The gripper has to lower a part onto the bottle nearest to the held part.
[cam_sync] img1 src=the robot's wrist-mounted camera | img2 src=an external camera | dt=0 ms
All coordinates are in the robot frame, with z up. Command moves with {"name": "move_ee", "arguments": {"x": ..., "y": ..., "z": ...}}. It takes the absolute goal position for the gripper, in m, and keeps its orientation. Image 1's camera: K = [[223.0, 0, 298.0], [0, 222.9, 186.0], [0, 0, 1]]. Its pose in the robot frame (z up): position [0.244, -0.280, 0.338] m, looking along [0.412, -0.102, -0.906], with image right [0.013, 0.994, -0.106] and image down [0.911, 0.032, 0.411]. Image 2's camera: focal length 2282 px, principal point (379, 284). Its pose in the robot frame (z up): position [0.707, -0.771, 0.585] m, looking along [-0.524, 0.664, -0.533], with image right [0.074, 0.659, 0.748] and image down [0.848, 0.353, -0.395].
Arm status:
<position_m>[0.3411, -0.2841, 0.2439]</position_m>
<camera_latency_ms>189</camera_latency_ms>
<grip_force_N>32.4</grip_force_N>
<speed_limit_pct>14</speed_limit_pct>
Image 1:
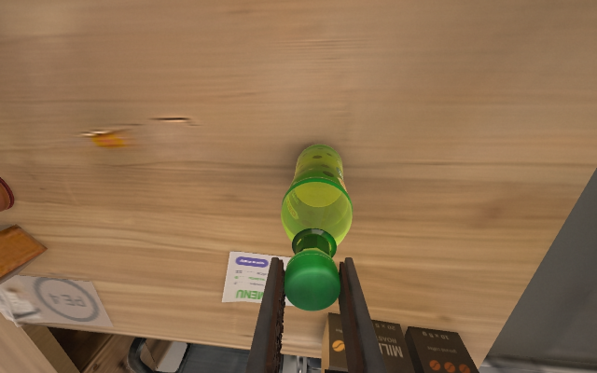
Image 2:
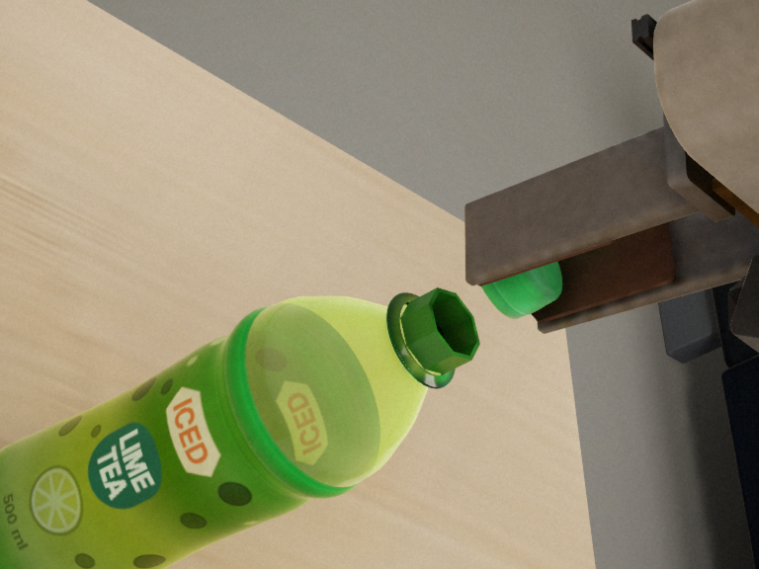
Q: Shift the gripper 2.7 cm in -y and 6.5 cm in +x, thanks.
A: {"name": "move_ee", "arguments": {"x": 0.4061, "y": -0.3111, "z": 0.2439}}
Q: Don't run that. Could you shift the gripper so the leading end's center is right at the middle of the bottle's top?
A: {"name": "move_ee", "arguments": {"x": 0.3497, "y": -0.2838, "z": 0.2259}}
